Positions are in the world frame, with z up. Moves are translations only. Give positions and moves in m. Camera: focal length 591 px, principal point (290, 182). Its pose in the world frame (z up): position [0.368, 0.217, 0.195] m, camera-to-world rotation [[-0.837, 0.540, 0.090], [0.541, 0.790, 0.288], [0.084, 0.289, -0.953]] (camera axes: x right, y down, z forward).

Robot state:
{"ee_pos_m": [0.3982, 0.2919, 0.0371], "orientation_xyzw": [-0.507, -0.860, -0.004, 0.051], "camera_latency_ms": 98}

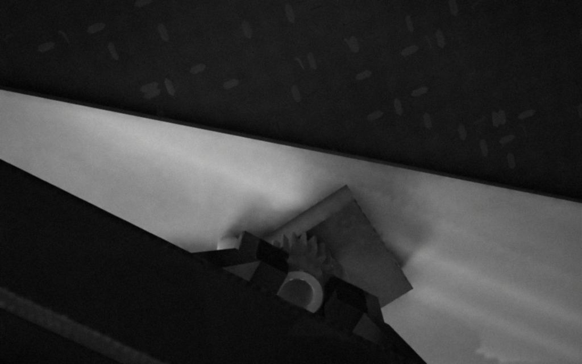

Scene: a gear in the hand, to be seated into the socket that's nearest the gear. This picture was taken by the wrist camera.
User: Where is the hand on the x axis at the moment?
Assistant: 0.3982 m
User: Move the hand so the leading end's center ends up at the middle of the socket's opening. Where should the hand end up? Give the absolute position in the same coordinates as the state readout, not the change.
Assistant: [0.3989, 0.3030, 0.0343]
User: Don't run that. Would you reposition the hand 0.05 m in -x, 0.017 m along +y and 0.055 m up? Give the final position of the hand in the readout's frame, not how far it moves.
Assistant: [0.3482, 0.3089, 0.0921]
